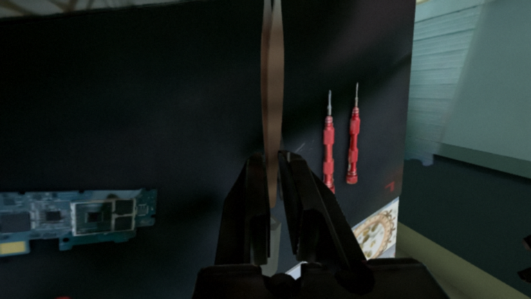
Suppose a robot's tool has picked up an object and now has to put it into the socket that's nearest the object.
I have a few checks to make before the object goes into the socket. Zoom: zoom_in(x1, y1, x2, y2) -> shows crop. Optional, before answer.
zoom_in(210, 150, 310, 250)
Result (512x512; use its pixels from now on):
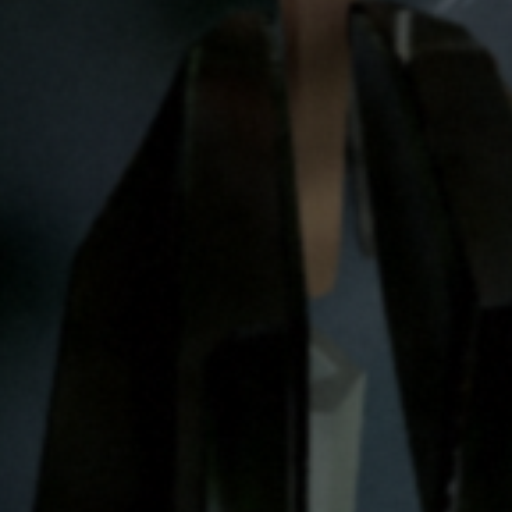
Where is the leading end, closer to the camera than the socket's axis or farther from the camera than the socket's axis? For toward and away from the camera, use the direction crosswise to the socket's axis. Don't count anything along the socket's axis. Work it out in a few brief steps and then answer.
Leading end at [317, 288], socket at [293, 369]
Gap along the axis ≈ 10.7 mm
Pushed straight in, it lands at [312, 357]
Its miss has a component of 13.6 px farther from the camera
Scale that way ≈ 4.78 px/mm
Offset = 13.6 / 4.78 = 2.8 mm
Answer: farther
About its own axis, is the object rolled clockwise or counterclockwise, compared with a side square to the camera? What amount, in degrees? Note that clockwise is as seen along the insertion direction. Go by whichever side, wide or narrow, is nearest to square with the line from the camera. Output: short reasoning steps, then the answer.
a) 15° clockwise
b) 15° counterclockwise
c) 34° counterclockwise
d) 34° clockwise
Across its leading end, its midline runs from [305, 294] to [329, 283]
Square to the camera, that would run from [303, 288] to [331, 289]
So it's rolled about 34° counterclockwise
Answer: c
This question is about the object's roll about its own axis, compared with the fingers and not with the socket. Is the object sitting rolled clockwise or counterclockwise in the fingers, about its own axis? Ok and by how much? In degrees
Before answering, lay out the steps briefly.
Across its leading end, its midline runs from [305, 294] to [329, 283]
Square in the fingers, that would run from [303, 289] to [331, 288]
So it's rolled about 29° counterclockwise
Answer: counterclockwise, 29°
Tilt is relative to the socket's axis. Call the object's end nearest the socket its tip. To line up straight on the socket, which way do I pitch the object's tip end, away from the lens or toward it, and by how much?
Toward the lens, 12°
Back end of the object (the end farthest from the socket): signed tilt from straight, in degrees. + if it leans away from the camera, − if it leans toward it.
-12°
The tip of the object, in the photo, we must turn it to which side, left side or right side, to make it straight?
left
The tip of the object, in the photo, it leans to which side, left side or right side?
right
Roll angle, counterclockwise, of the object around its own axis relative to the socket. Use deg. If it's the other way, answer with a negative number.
0
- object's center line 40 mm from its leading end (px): [317, 26]
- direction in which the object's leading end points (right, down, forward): [0.02, 0.89, 0.46]
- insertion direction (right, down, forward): [-0.05, 0.96, 0.27]
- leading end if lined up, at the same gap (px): [297, 299]
